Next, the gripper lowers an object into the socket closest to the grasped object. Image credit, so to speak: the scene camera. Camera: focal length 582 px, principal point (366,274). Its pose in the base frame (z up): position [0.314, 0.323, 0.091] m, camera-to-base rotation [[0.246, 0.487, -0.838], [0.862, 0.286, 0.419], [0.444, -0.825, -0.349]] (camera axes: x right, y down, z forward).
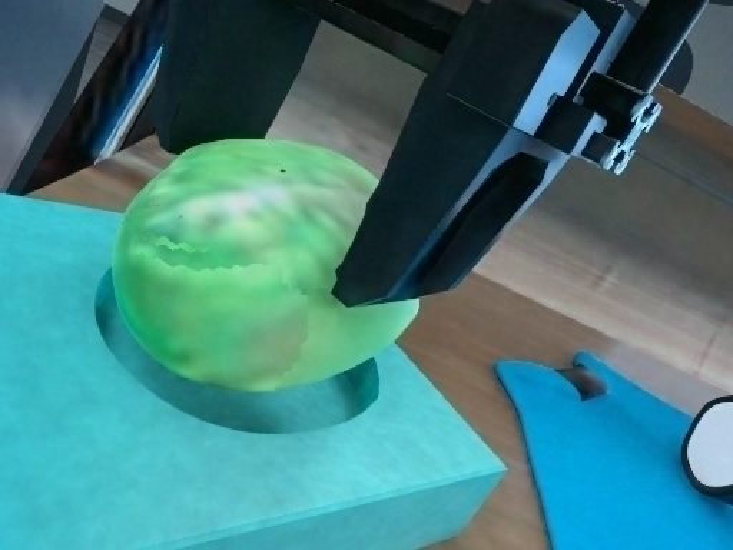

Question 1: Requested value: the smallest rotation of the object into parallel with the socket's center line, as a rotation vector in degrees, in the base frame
[-20, -11, 0]

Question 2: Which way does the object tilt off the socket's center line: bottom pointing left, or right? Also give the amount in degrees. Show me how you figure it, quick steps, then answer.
Bottom at (271,278)
20 mm back along its center line: (278,200)
If it were straight, that would be at (309,198)
The difference has a component of 26.1 px left
At about 5.08 px/mm, that's 26.1 / 5.08 = 5.1 mm
Its top leans asin(5.1 / 20) = 15° that way, so its bottom points right
=> Right, 15 degrees

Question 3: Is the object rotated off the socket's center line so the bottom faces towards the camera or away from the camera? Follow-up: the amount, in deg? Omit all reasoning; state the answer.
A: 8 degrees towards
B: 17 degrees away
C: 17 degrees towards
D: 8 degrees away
B

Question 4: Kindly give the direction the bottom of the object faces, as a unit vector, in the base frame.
[-0.19, 0.33, -0.92]
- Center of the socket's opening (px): (247,329)
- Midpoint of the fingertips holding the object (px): (286,218)
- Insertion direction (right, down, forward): [-0.44, 0.83, 0.35]
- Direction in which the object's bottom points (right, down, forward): [-0.17, 0.76, 0.62]
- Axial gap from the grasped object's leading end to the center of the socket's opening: 14.3 mm
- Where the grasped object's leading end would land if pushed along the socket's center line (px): (246,331)
